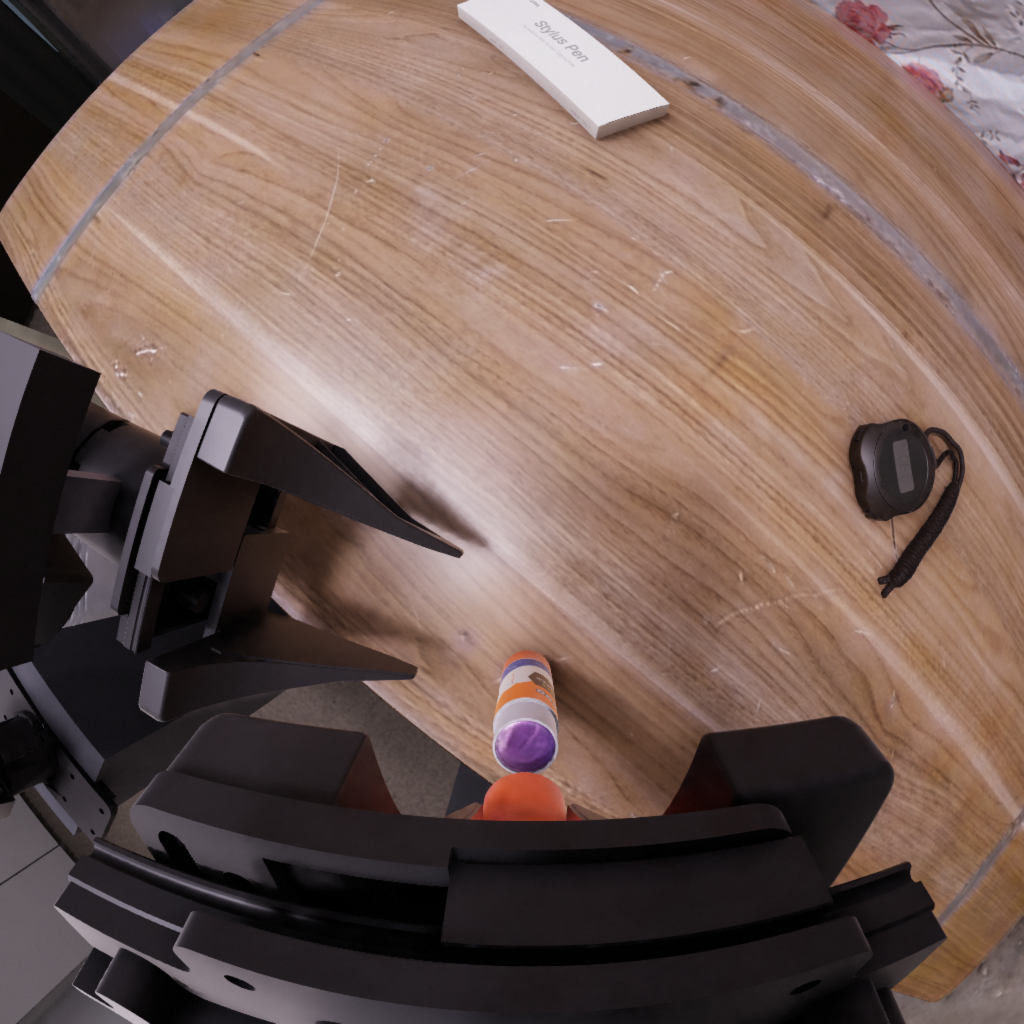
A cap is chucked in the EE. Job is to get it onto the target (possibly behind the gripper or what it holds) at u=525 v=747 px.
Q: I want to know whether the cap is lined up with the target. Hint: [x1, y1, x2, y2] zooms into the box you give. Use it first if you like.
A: [430, 670, 610, 850]
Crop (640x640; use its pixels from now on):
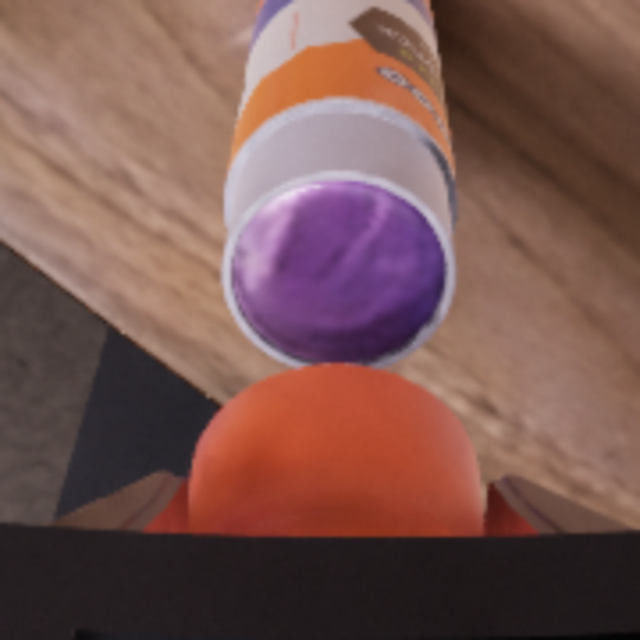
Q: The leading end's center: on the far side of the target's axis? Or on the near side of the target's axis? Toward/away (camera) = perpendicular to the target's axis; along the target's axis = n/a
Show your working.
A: Leading end at (334, 484), target at (339, 277)
Gap along the axis ≈ 24.3 mm
Pushed straight on, it lands at (337, 366)
Its miss has a component of 89.8 px to the far side
Scale that way ≈ 8.13 px/mm
Offset = 89.8 / 8.13 = 11.0 mm
=> Far side
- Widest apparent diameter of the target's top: 235 px
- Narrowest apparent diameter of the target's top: 203 px
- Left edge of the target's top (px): (220, 274)
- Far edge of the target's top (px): (337, 377)
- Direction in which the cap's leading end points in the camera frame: [0.02, 0.03, 1.00]
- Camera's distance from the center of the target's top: 19.6 cm
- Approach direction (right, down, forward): [0.03, 0.01, 1.00]
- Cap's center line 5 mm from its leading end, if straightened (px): (334, 511)
